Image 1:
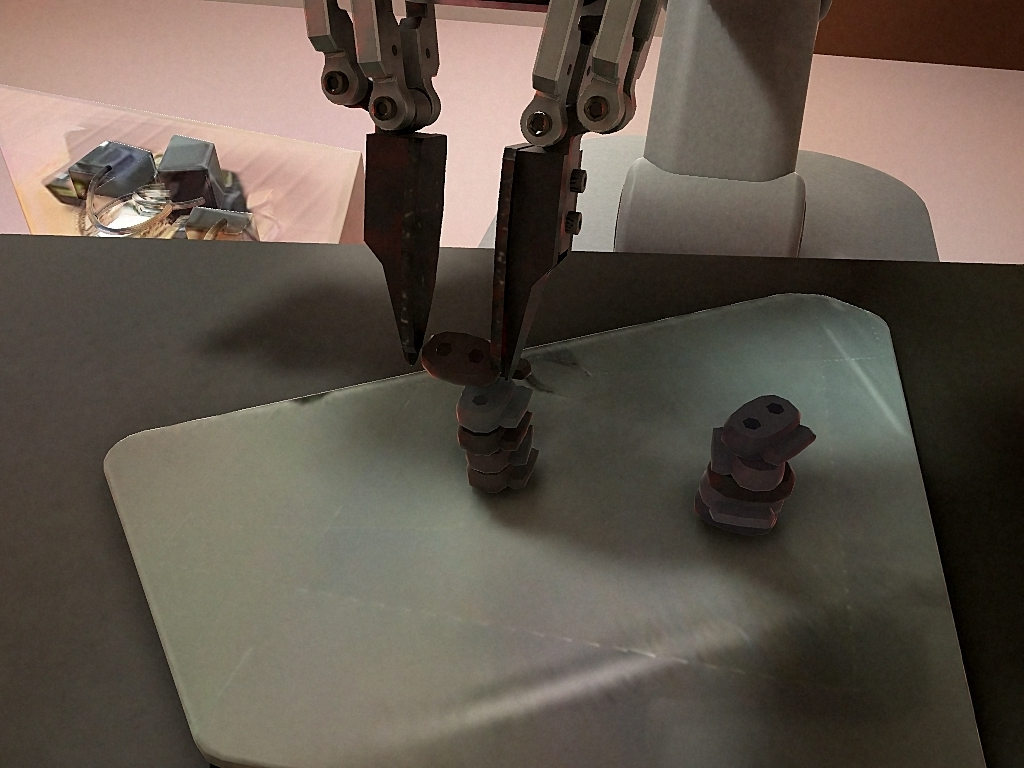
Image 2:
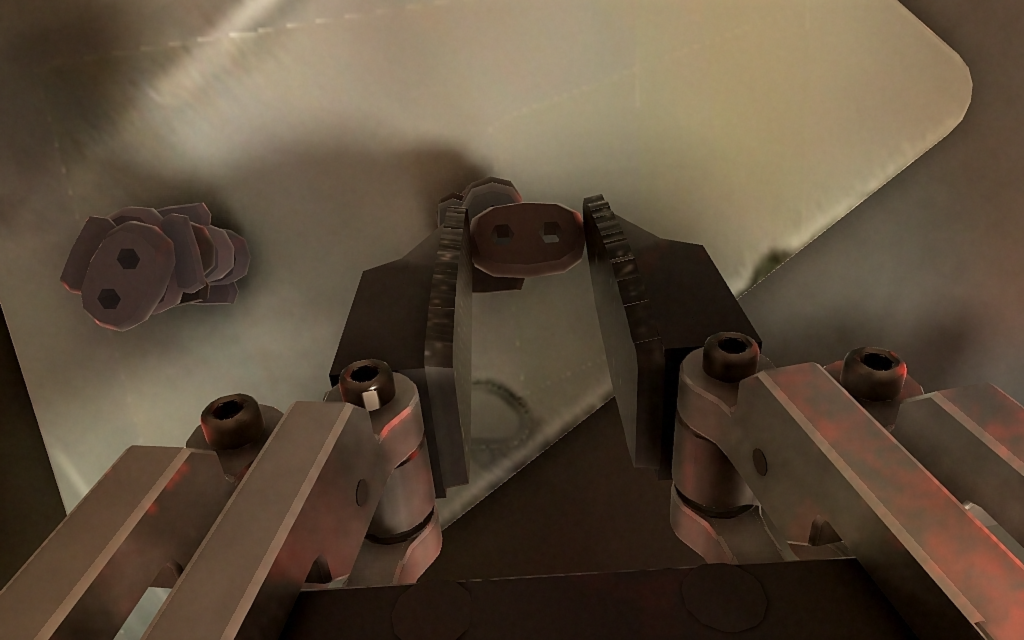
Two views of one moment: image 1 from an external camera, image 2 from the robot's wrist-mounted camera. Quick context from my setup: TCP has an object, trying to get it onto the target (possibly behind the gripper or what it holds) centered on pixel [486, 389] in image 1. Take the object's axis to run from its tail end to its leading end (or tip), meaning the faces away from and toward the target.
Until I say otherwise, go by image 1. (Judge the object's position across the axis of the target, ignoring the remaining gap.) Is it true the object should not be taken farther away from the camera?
Yes
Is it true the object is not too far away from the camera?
No
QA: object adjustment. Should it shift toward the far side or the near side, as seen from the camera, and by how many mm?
Near side, 3.6 mm
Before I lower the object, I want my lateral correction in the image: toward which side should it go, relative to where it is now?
The right.
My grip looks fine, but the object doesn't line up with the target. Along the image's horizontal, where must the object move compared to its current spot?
To the right of it.
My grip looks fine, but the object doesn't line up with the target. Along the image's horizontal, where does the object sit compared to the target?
To the left of it.
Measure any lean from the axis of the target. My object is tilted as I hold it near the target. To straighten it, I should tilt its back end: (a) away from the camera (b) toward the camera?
a
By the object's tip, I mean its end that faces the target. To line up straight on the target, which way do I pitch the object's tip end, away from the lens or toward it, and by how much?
Toward the lens, 23°
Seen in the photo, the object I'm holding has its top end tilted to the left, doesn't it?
Yes
